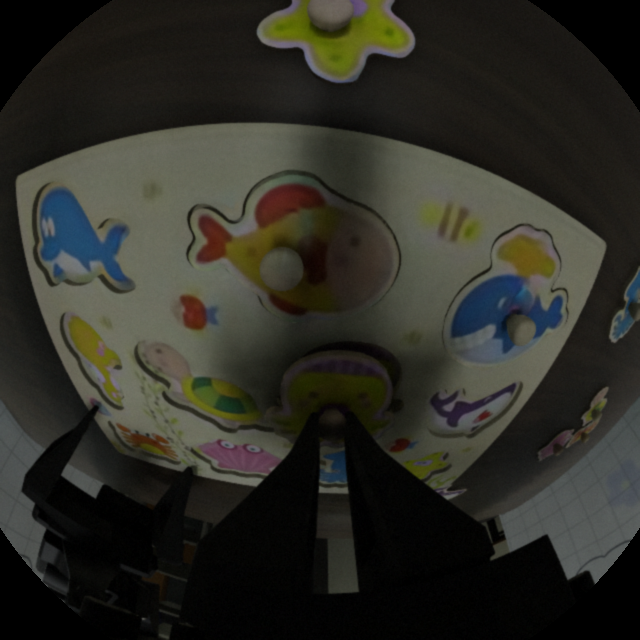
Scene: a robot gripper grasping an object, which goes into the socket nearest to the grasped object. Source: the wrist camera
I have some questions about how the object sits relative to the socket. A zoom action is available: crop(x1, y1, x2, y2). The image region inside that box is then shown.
crop(160, 220, 460, 520)
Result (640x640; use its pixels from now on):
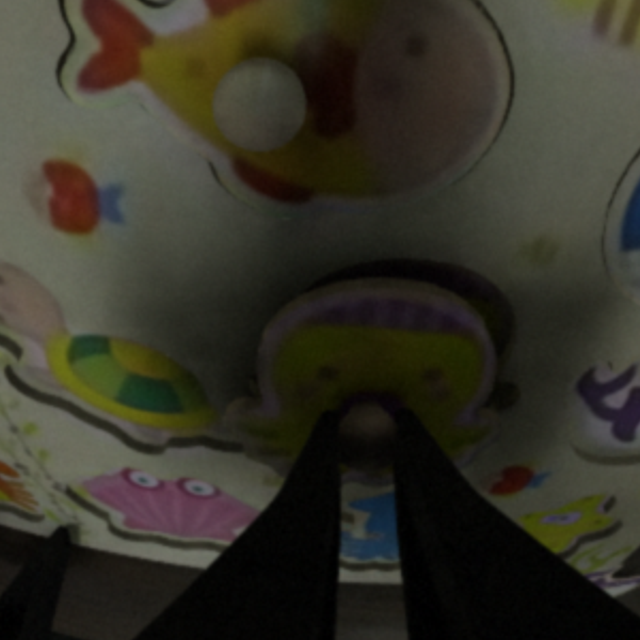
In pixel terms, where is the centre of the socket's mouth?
x=394, y=375
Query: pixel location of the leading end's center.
x=369, y=400
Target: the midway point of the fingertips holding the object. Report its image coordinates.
x=366, y=431
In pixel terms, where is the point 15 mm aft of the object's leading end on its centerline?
x=373, y=455
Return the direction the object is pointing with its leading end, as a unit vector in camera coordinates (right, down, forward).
[-0.01, -0.43, 0.90]
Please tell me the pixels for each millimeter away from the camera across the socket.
3.1
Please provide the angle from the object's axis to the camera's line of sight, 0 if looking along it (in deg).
45°
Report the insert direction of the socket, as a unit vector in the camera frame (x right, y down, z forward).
[0.00, -0.52, 0.85]
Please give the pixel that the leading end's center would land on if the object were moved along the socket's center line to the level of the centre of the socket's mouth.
x=368, y=379
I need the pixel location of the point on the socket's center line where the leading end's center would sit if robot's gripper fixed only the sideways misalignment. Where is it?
x=396, y=397
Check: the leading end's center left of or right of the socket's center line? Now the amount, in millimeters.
Left, 5 mm
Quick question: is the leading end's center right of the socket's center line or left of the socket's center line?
Left
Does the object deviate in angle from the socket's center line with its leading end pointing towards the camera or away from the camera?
Away
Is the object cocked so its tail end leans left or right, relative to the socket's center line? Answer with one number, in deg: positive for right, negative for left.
1
